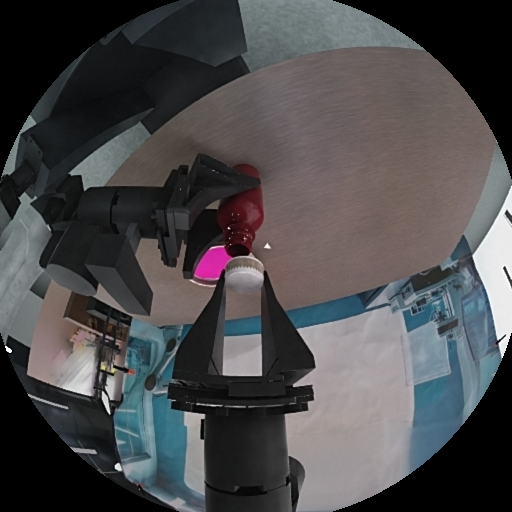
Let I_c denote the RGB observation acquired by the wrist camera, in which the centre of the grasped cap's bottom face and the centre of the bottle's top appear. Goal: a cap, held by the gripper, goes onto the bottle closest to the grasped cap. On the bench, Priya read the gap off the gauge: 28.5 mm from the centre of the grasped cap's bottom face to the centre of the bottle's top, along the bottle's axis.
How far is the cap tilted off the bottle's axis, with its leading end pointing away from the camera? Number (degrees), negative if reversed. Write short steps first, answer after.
If it were straight, the cap would be seen about 57° from end-on
It's seen about 51° from end-on
Its rear end leans 57 - 51 = 6° toward the camera, so its leading end points away from the camera
Answer: 6
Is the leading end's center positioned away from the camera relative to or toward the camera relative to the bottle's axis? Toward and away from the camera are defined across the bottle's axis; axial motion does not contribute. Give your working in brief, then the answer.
Leading end at (244, 268), bottle at (237, 251)
Gap along the axis ≈ 28.5 mm
Pushed straight on, it lands at (245, 241)
Its miss has a component of 10.3 px toward the camera
Scale that way ≈ 0.7 px/mm
Offset = 10.3 / 0.7 = 14.7 mm
Answer: toward
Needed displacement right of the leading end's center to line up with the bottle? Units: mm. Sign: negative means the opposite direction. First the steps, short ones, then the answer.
Leading end at (244, 268), bottle at (237, 251)
Gap along the axis ≈ 28.5 mm
Pushed straight on, it lands at (245, 241)
Its miss has a component of 6.7 px right
Scale that way ≈ 1.09 px/mm
Offset = 6.7 / 1.09 = 6.1 mm
Answer: -6.1
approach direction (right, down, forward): [-0.01, -0.80, 0.60]
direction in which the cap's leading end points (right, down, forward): [-0.01, -0.74, 0.68]
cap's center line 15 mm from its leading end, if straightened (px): (243, 285)
